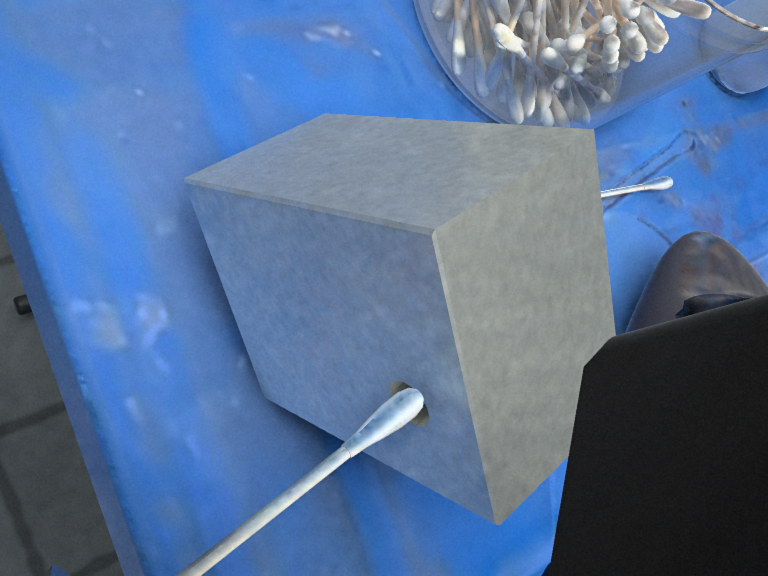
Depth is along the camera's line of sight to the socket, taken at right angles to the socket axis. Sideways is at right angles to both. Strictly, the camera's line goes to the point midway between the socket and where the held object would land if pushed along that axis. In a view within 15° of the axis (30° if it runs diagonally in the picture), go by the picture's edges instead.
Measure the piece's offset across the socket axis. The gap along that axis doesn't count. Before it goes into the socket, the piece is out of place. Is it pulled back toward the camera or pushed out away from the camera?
Pulled back
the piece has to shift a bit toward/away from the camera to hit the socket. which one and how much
away, 8.9 mm
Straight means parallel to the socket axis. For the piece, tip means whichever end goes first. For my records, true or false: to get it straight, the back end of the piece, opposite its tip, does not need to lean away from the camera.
True
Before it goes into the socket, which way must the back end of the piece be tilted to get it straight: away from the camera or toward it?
The back end must be tilted 4° toward the camera.
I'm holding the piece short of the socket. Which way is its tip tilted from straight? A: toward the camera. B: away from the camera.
A
